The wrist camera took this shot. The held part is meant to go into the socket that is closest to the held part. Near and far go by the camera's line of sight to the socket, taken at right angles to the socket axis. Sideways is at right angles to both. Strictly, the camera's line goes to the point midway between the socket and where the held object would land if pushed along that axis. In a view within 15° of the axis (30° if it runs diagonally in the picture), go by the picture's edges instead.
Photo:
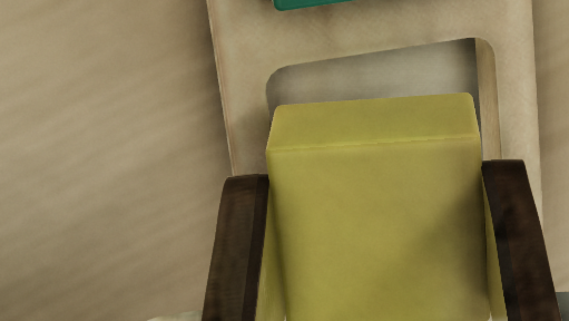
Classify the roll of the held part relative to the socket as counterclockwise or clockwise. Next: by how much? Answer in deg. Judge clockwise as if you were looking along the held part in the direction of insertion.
Clockwise, 0.6°

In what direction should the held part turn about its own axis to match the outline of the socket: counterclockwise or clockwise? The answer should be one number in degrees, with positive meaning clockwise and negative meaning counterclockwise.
-0.6

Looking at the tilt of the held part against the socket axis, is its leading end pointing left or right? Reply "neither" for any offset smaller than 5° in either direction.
Right

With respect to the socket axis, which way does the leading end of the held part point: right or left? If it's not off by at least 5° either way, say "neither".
Right

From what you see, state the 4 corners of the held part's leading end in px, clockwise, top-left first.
(274, 103), (471, 89), (482, 265), (295, 276)

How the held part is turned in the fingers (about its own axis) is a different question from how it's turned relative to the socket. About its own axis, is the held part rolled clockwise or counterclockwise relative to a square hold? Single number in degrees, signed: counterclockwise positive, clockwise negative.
-0.1

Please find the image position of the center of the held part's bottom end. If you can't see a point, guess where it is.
(380, 186)

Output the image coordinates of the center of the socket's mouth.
(390, 155)

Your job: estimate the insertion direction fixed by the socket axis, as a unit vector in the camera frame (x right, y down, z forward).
[-0.17, -0.30, 0.94]

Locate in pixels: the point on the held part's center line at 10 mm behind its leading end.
(380, 216)

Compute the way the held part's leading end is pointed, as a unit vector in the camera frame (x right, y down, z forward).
[0.04, -0.31, 0.95]

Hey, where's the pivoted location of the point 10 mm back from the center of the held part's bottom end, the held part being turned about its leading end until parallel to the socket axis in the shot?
(393, 215)

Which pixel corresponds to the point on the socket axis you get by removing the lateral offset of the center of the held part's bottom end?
(403, 182)

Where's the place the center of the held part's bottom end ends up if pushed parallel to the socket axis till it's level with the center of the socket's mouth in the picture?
(368, 159)

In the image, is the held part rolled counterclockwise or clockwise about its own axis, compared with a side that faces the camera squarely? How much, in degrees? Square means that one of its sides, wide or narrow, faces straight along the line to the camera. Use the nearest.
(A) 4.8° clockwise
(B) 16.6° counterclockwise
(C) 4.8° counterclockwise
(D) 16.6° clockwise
C
